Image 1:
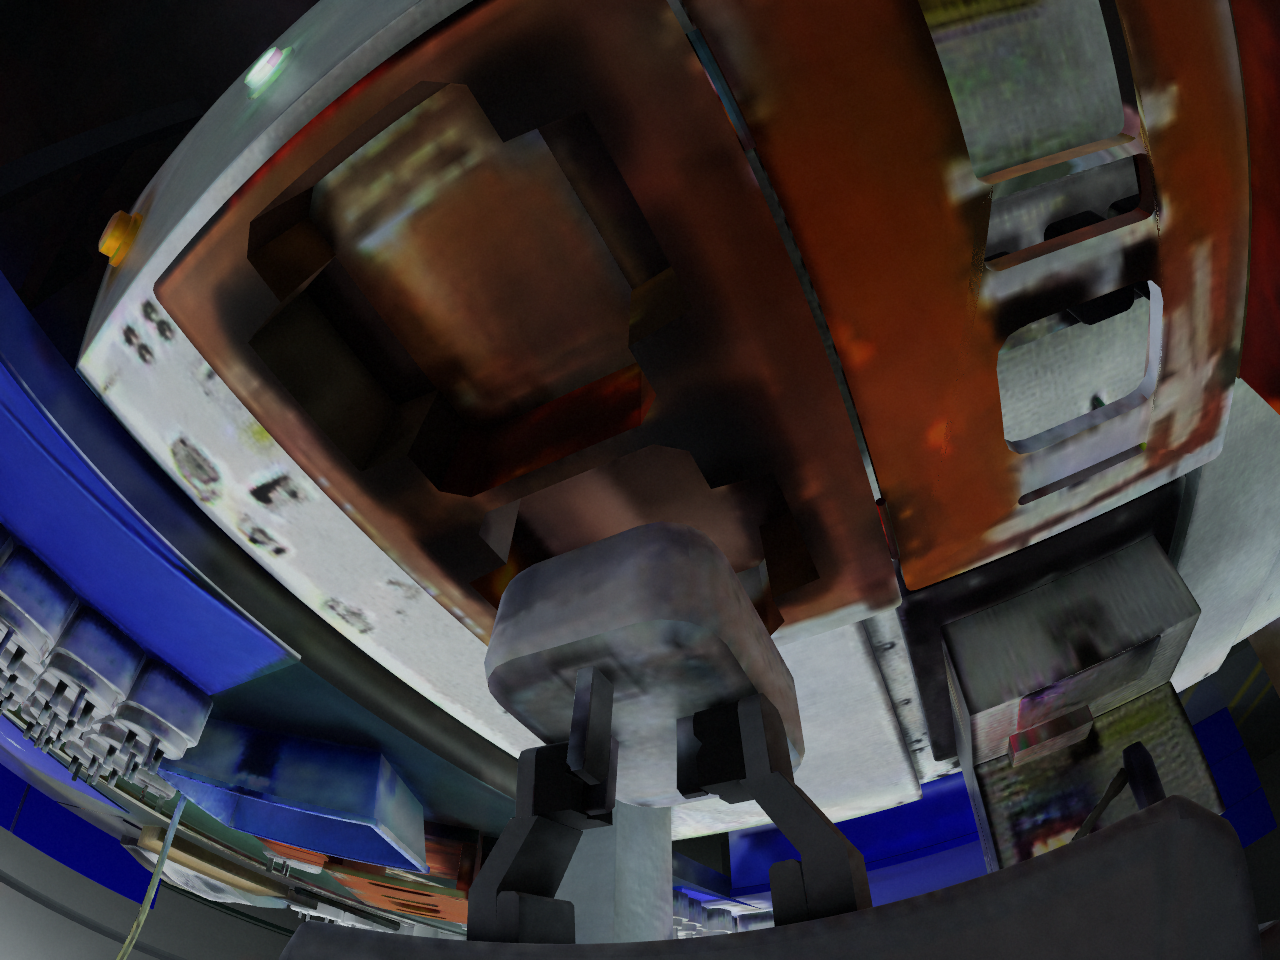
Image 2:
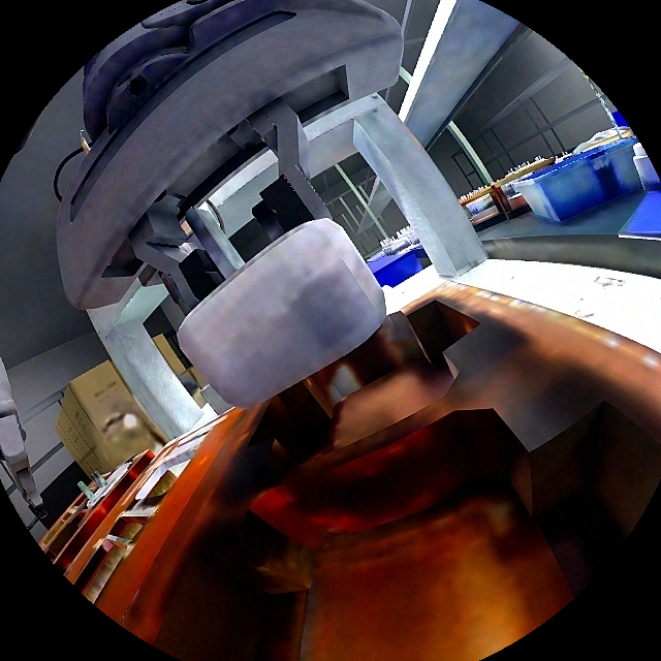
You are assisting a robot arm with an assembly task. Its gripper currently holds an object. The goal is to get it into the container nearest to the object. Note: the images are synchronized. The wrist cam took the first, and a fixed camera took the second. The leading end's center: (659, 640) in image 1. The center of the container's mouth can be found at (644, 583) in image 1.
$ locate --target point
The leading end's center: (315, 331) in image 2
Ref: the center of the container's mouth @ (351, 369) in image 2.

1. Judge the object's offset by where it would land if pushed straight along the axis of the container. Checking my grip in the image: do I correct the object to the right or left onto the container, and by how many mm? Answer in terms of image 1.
Left, 4.1 mm

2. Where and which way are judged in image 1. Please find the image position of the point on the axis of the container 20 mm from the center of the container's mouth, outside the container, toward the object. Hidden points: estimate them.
(643, 642)

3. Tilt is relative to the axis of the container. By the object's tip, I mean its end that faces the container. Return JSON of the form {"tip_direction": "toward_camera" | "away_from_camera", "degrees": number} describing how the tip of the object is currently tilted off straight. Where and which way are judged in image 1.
{"tip_direction": "away_from_camera", "degrees": 4.6}

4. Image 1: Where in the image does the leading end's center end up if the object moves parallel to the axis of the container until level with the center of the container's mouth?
(658, 582)

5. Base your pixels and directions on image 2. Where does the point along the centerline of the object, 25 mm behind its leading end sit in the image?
(276, 277)

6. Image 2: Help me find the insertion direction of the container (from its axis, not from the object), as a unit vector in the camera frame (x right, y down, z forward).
[0.54, 0.82, 0.19]

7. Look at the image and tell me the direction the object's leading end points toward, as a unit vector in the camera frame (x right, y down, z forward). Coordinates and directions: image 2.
[0.56, 0.79, 0.27]

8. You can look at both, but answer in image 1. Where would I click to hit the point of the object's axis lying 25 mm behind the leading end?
(658, 721)

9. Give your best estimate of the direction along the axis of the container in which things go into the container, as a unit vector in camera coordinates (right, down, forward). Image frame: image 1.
[0.01, -0.64, 0.77]

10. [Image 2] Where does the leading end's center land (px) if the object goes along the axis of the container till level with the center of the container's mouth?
(343, 372)

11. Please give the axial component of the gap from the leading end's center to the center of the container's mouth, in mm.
19.9
